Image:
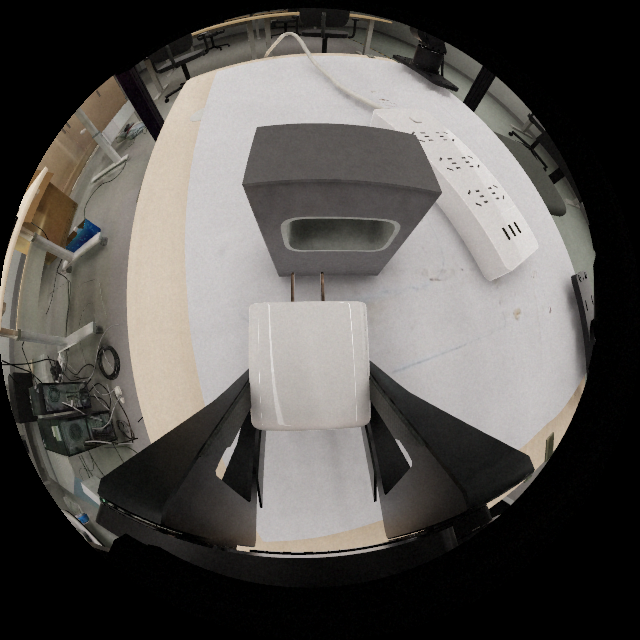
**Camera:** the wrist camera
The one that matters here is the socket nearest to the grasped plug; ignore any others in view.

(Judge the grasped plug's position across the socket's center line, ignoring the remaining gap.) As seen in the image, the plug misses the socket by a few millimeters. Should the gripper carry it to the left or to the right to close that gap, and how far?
To the right, 16 mm
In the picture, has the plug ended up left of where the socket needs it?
Yes
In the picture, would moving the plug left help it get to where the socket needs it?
No
